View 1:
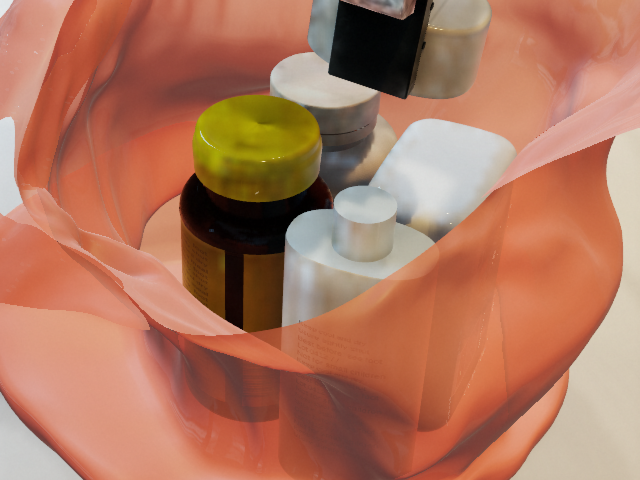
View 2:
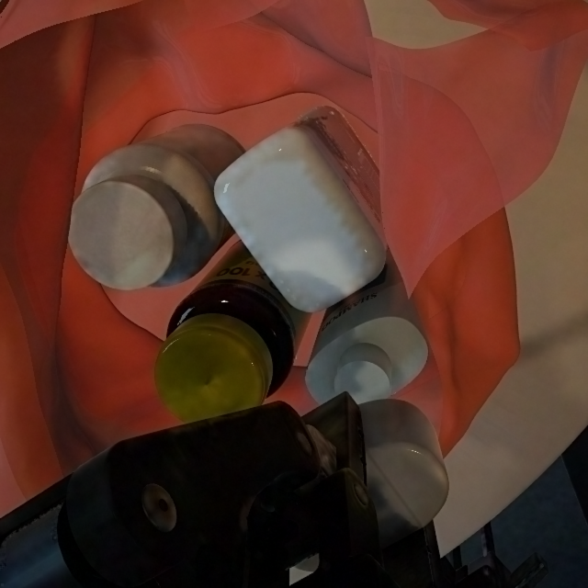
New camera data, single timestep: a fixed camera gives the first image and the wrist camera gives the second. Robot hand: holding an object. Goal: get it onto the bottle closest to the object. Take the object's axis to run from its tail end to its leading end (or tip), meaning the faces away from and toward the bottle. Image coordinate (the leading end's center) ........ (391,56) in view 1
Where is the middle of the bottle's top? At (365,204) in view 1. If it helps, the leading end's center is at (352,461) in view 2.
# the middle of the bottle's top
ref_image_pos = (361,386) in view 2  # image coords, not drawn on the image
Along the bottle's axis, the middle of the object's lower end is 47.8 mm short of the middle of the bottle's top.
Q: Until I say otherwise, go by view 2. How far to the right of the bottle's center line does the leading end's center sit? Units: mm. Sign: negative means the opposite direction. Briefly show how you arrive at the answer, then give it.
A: Leading end at (352,461), bottle at (361,386)
Gap along the axis ≈ 47.8 mm
Pushed straight on, it lands at (366,377)
Its miss has a component of 3.3 px to the right
Scale that way ≈ 3.13 px/mm
Offset = 3.3 / 3.13 = 1.1 mm
=> 1.1
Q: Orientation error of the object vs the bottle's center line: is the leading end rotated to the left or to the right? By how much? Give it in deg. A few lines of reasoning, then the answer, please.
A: Leading end at (352,461)
10 mm back along its center line: (353,484)
If it were straight, that would be at (348,484)
The difference has a component of 5.1 px to the right
At about 4.13 px/mm, that's 5.1 / 4.13 = 1.2 mm
Its tail end leans asin(1.2 / 10) = 7° that way, so its leading end points to the left
=> Left, 7°
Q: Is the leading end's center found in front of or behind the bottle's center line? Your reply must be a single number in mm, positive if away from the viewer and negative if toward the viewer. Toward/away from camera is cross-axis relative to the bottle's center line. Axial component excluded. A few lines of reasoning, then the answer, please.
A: View 2: leading end at (352,461), bottle at (361,386)
View 1: leading end at (391,56), bottle at (365,204)
Let g be the gap along the axis, d the offset away from view 2's camera, and s the offset to the right in view 2
s ≈ 1.0 mm
In view 2 it looks 19.4 mm out along the axis: 0.47 g + 0.88 d = 19.4
In view 1 it looks 39.0 mm out along the axis: 0.81 g - 0.29 d - 0.52 s = 39.0
Solving: g = 47.6 mm, d = -3.4 mm
=> -3.4
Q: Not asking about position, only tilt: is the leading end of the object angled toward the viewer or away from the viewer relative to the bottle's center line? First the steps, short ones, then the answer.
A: If it were straight, the object would be seen about 34° from end-on
It's seen about 33° from end-on
Its tail end leans 34 - 33 = 1° toward the viewer, so its leading end points away from the viewer
=> Away
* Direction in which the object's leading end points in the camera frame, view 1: [-0.13, 0.72, 0.69]
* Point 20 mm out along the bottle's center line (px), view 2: (356,417)
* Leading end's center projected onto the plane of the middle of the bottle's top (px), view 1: (378,203)
